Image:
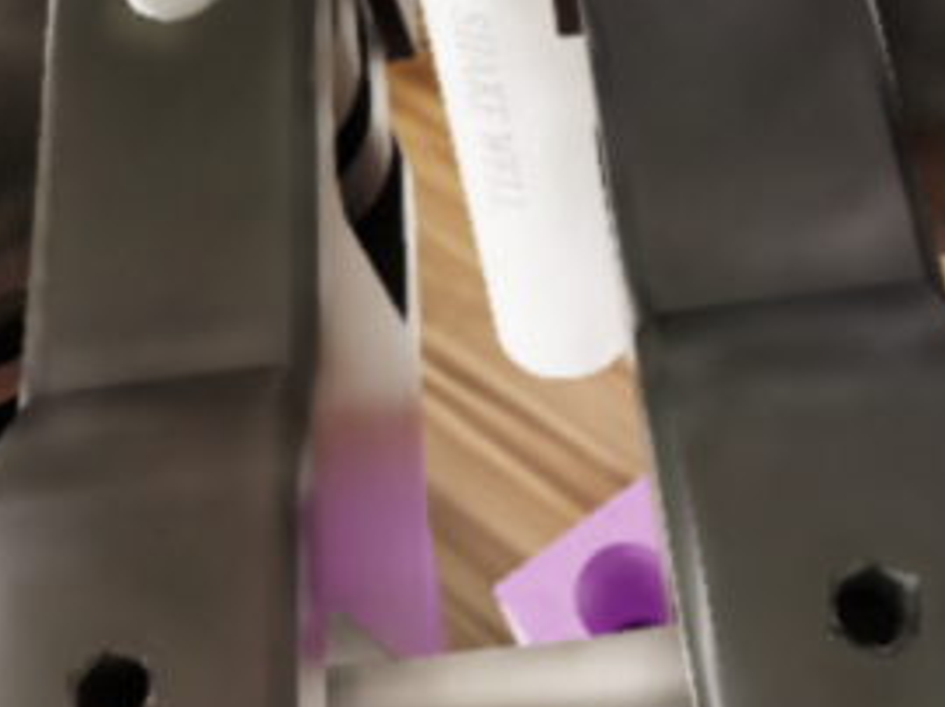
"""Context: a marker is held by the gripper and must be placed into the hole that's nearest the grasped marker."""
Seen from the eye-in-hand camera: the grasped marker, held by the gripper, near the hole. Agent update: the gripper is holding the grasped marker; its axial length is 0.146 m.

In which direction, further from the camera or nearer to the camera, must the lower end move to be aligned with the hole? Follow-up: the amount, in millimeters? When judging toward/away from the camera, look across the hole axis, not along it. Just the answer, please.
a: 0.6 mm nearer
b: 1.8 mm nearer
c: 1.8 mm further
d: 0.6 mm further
b
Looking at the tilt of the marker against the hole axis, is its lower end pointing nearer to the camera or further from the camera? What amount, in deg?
nearer, 12°
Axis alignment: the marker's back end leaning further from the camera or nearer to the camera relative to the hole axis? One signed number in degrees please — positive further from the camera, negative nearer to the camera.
12
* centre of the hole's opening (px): (627, 597)
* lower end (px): (567, 327)
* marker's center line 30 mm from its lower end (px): (528, 103)
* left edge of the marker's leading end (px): (500, 342)
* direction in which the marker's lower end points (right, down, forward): [0.15, 0.75, 0.64]
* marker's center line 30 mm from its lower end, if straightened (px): (526, 161)
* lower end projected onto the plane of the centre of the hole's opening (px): (631, 582)
